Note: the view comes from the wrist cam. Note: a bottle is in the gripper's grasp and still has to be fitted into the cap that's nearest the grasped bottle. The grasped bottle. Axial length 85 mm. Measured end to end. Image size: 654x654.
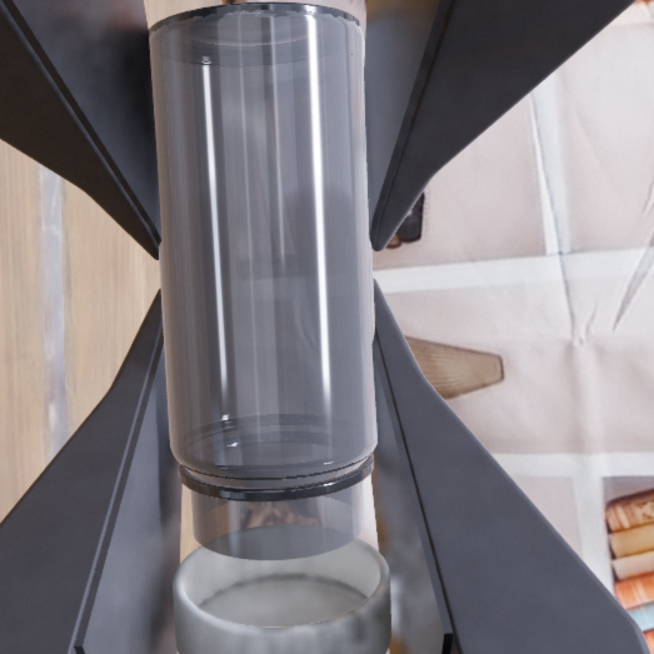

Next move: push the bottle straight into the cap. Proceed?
No. Swing the bottle's back end 3° toward the viewer, pivoting on its leading end. Shift the bottle 9.7 mm toward the viewer. Then guide it straight in.
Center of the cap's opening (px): (281, 569)
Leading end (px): (279, 523)
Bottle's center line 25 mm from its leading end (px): (272, 383)
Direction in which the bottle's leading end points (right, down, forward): [0.05, 1.00, 0.08]
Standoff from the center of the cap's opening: 3.6 mm
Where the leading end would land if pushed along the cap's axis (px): (279, 542)
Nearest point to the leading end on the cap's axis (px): (280, 549)
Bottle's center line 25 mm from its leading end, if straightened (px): (273, 385)
